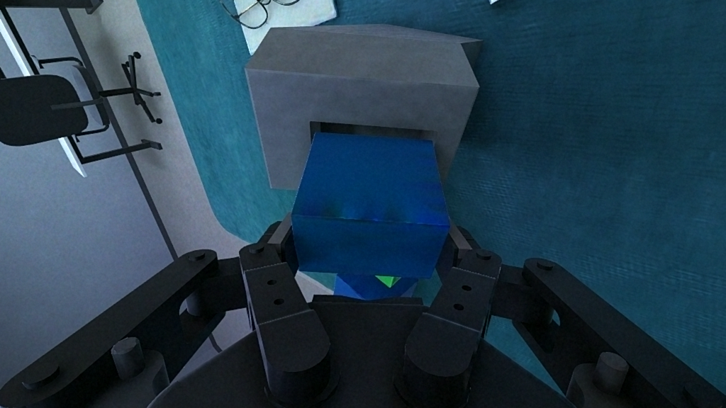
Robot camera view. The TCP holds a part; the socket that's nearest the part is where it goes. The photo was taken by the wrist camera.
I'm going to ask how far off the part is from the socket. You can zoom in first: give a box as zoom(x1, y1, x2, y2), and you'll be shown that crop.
zoom(310, 50, 530, 270)
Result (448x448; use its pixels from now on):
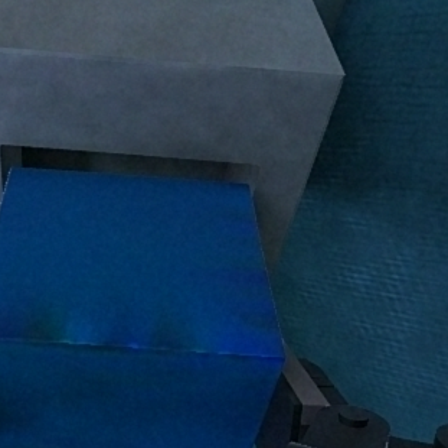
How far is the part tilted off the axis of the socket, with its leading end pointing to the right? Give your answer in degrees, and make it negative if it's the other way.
-0.2
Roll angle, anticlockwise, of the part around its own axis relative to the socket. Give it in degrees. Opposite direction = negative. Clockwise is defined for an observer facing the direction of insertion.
0.5
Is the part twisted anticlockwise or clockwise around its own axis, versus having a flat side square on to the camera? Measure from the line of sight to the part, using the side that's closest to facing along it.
clockwise
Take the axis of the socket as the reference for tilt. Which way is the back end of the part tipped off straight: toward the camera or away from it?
The back end is tipped toward the camera.
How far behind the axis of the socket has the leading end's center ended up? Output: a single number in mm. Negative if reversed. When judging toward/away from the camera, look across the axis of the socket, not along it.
3
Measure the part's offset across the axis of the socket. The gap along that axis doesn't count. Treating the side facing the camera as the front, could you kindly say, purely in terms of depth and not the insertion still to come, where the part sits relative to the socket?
Behind it
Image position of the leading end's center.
(125, 232)
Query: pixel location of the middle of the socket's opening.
(124, 219)
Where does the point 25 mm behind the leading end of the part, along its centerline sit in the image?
(124, 291)
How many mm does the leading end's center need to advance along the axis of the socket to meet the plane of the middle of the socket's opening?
3 mm
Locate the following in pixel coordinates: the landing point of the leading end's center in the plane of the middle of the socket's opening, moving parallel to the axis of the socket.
(125, 226)
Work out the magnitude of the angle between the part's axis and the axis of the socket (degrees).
4.1
